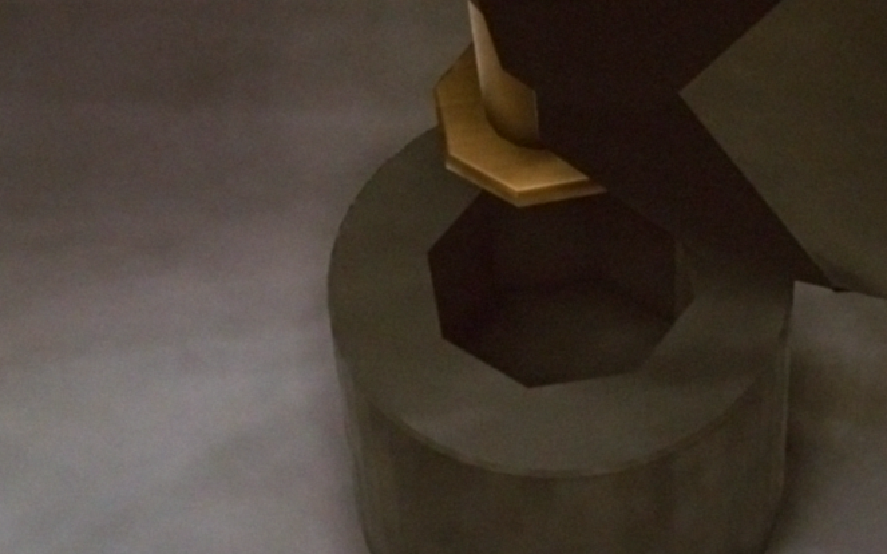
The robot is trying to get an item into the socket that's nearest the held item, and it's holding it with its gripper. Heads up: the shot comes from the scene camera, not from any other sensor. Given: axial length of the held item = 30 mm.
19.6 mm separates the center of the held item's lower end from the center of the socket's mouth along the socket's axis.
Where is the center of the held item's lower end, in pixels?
x=545, y=117

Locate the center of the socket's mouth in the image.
x=559, y=275

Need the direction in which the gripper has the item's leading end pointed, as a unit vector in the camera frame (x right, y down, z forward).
[0.08, 0.49, 0.87]

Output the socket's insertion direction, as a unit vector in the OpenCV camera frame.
[0.04, 0.52, 0.86]

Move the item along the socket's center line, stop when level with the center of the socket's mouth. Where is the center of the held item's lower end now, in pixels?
x=551, y=253

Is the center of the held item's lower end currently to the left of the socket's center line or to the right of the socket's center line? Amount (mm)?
1 mm left

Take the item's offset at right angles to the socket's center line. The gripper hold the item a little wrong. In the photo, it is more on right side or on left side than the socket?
Left side

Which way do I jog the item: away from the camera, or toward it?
toward

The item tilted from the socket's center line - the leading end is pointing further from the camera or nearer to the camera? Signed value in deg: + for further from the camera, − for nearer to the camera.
+1.4
